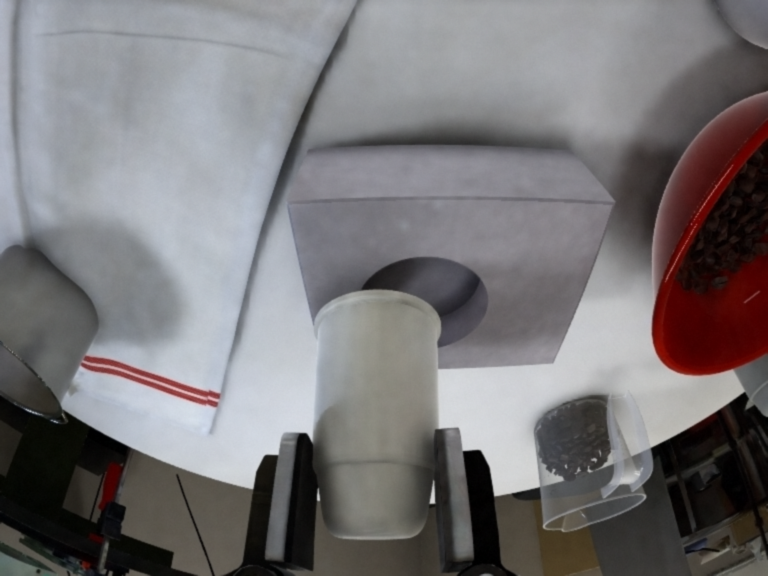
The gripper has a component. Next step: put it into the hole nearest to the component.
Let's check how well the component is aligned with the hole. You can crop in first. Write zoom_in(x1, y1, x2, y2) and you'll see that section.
zoom_in(90, 106, 560, 576)
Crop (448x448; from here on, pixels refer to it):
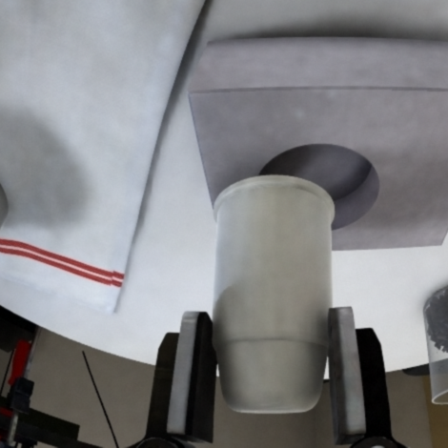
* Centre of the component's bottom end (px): (274, 211)
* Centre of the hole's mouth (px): (317, 193)
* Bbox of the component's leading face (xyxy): [213, 174, 334, 240]
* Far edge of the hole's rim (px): (315, 232)
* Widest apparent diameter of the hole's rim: 125 px
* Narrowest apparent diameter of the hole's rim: 88 px
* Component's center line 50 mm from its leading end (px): (275, 343)
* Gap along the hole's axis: 9.0 mm
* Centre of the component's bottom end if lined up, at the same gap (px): (318, 210)
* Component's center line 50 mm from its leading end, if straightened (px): (270, 336)
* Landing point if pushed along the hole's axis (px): (274, 194)
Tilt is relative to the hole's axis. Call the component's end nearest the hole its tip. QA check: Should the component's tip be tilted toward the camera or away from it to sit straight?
The tip should be tilted 8° away from the camera.
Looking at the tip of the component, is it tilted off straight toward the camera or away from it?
Toward
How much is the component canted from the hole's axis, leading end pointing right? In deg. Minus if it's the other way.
-1
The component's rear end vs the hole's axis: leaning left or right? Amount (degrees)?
Right, 1 degree
